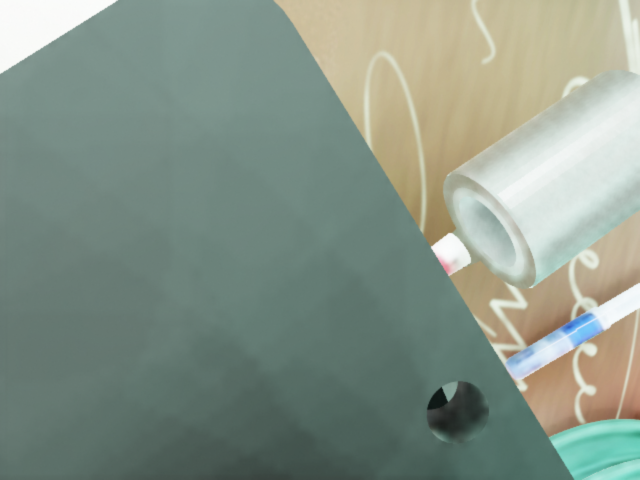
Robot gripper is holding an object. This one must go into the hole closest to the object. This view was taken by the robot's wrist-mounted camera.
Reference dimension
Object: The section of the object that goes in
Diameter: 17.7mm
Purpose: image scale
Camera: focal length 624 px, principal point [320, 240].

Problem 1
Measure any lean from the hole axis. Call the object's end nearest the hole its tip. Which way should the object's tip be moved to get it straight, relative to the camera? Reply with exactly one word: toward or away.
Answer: away

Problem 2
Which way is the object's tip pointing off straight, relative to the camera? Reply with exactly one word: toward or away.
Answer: toward

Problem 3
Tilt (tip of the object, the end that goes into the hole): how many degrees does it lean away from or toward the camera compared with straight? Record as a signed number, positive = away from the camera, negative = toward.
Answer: -2.9°

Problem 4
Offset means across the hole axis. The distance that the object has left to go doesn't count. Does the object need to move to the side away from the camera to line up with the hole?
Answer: No
